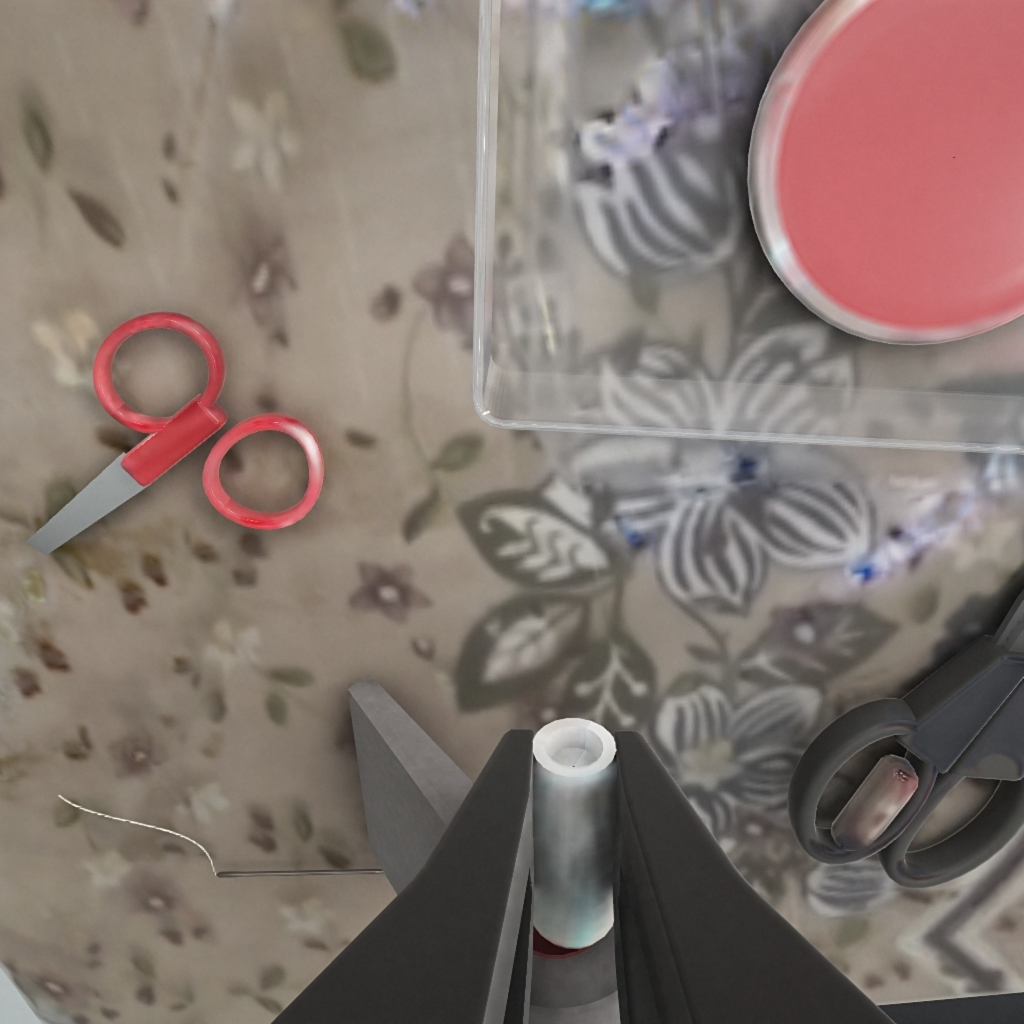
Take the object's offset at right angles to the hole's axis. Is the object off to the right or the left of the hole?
It's off to the right.
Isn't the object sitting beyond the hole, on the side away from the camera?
No
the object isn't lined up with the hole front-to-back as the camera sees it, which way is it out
forward, toward the camera
